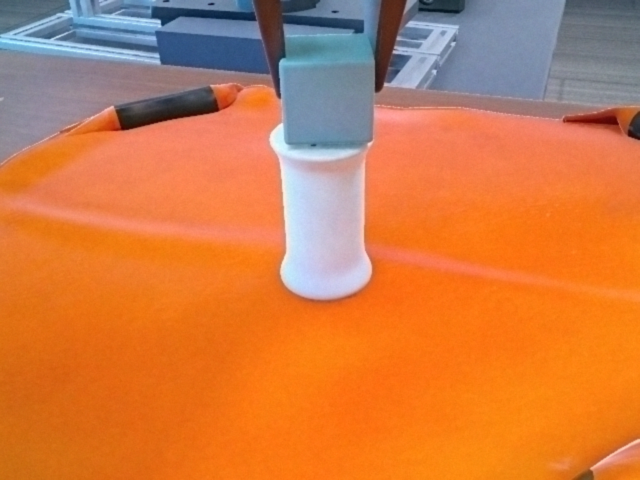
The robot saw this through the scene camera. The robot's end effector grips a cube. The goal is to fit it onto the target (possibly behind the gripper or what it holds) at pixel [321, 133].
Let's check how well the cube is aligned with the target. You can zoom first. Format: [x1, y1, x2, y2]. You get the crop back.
[230, 20, 450, 240]
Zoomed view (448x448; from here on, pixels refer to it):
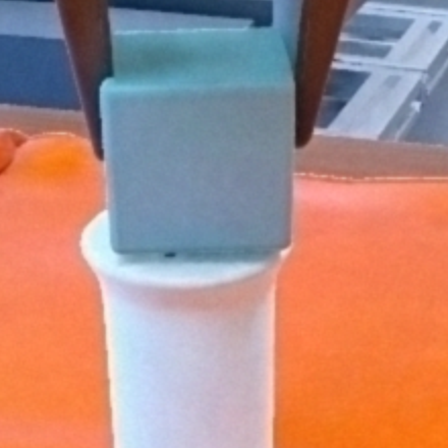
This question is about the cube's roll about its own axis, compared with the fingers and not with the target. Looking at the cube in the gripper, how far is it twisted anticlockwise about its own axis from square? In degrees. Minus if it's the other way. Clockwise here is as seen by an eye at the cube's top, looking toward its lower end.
-5
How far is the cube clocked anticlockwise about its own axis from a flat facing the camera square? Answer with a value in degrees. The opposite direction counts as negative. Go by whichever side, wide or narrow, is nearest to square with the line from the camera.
0
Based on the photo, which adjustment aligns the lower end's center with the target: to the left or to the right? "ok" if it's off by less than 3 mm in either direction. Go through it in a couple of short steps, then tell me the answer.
Lower end at [201, 218], target at [186, 230]
Gap along the axis ≈ 1.1 mm
Pushed straight on, it lands at [201, 225]
Its miss has a component of 14.8 px to the right
Scale that way ≈ 7.23 px/mm
Offset = 14.8 / 7.23 = 2.0 mm
=> ok
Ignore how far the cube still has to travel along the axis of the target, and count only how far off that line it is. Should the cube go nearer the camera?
Yes
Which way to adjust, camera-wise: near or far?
Near.
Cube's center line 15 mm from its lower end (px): [198, 113]
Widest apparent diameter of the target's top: 212 px
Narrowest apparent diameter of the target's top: 91 px
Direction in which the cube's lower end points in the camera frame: [0.03, 0.82, 0.56]
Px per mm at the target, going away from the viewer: 3.1
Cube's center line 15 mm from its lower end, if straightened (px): [197, 113]
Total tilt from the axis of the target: 0 deg
